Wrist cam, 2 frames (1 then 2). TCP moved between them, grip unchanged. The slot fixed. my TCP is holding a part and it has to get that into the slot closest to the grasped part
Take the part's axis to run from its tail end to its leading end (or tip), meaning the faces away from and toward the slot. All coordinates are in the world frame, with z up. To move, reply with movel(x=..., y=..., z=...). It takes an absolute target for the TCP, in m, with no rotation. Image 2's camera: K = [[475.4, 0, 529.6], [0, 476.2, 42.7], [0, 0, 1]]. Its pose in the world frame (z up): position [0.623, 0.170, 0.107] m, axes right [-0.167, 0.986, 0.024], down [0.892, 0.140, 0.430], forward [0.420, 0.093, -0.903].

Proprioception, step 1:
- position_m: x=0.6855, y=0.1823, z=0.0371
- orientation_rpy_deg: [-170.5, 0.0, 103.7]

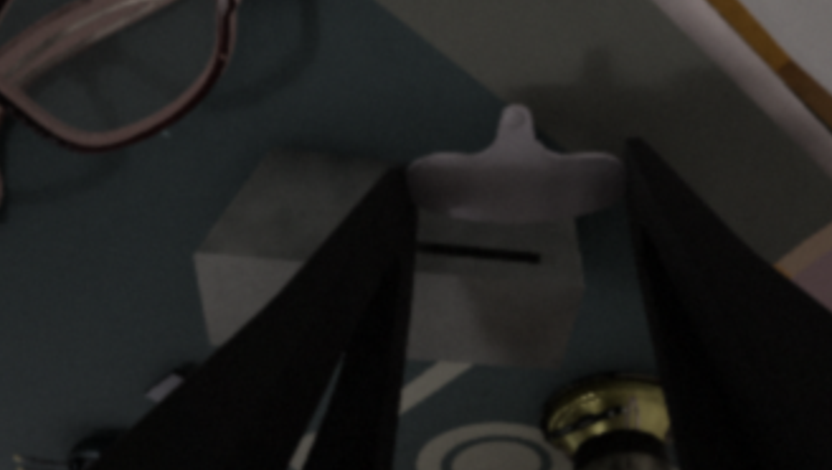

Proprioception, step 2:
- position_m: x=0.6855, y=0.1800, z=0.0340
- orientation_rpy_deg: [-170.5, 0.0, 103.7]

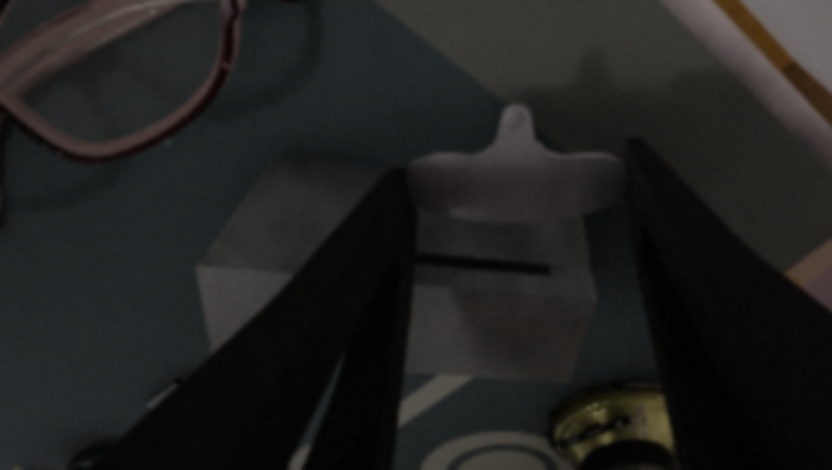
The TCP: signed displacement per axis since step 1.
x=0.0000, y=-0.0023, z=-0.0031

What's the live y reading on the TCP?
0.1800
